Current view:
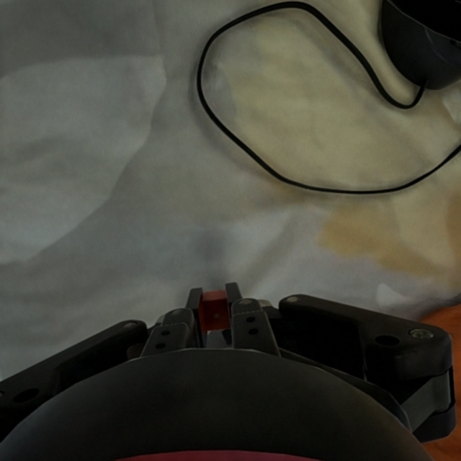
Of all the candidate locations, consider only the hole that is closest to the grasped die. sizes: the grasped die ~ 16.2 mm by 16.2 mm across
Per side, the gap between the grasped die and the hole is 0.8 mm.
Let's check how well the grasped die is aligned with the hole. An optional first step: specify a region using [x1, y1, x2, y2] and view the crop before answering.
[180, 260, 290, 370]
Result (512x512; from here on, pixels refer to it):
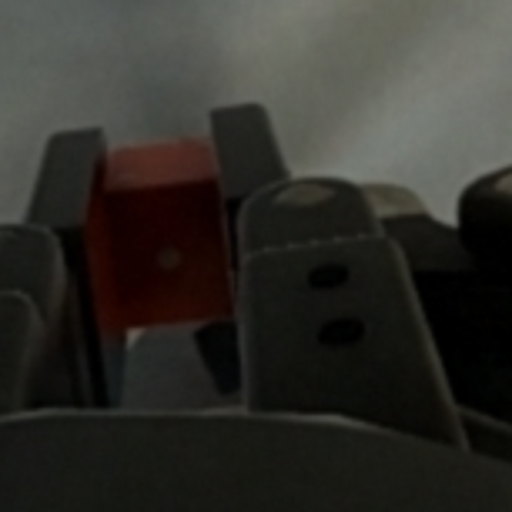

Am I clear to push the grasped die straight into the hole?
Not yet. Swing the grasped die's rear end 15 degrees left, pivoting on its leading end. Twist it 17 degrees counterclockwise, as seen from its rear end. Shift the grasped die 7.3 mm right and 1.8 mm away from the camera. Then guide it straight in.

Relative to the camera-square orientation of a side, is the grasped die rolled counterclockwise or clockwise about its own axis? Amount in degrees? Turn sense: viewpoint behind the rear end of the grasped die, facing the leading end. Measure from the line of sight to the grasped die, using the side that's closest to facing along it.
10 degrees clockwise

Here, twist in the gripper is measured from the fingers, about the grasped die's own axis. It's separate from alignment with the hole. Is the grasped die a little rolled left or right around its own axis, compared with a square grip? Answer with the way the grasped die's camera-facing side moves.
Left
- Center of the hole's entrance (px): (272, 329)
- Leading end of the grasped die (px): (187, 296)
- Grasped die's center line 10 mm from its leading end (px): (174, 213)
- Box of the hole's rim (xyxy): [189, 266, 363, 400]
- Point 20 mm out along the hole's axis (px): (206, 182)
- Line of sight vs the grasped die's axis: 67 degrees

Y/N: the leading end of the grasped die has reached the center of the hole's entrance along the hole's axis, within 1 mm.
No
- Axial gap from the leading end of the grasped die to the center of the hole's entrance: 9.3 mm
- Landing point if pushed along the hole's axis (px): (219, 364)
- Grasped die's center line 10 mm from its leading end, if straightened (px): (152, 221)
